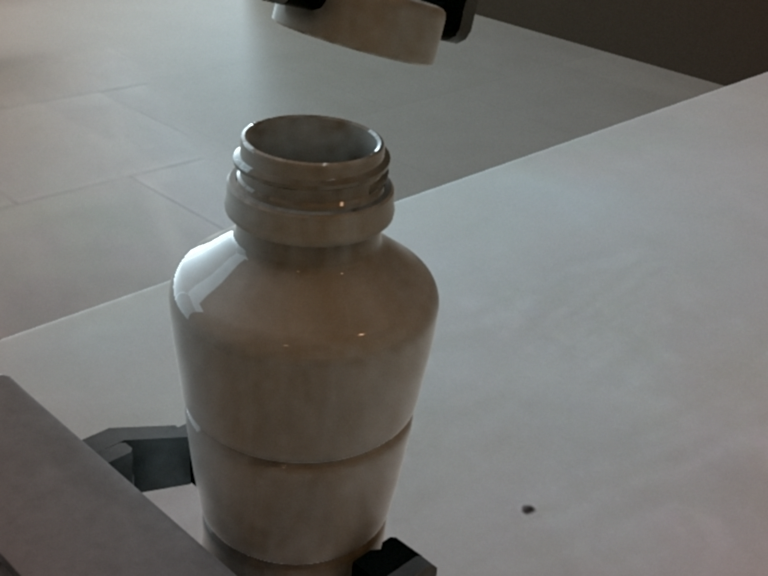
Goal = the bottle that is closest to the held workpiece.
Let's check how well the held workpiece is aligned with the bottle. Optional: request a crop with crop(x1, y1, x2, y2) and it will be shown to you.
crop(190, 0, 550, 360)
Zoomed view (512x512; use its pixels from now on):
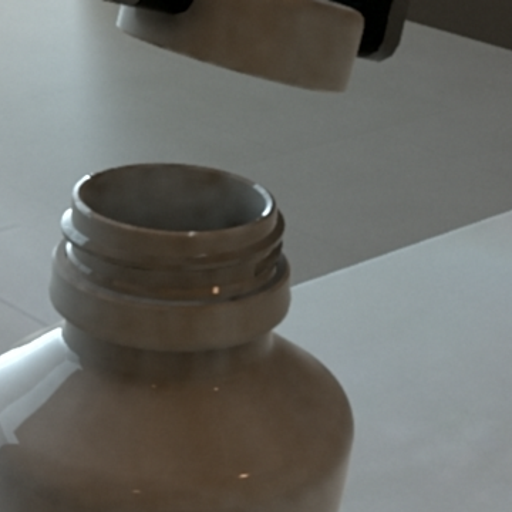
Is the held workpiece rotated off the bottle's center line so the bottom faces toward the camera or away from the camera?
Toward
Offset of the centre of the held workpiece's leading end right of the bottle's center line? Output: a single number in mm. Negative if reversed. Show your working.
Bottom at (231, 60), bottle at (175, 195)
Gap along the axis ≈ 19.2 mm
Pushed straight on, it lands at (224, 172)
Its miss has a component of 47.8 px right
Scale that way ≈ 6.06 px/mm
Offset = 47.8 / 6.06 = 7.9 mm
Final answer: +7.9
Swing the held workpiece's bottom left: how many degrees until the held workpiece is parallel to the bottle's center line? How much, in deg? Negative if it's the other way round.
-12
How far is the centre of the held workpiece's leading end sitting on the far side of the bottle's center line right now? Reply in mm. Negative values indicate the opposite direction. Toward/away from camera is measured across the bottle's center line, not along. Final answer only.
+12.5
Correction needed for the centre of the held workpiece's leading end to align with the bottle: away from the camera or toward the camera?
Toward
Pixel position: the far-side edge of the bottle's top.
(178, 161)
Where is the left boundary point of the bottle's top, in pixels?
(71, 188)
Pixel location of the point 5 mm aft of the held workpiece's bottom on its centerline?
(239, 29)
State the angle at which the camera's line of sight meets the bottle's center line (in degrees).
70 degrees
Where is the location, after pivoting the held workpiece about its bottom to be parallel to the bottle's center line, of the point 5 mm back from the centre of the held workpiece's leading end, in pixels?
(233, 29)
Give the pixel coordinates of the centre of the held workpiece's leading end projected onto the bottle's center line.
(180, 77)
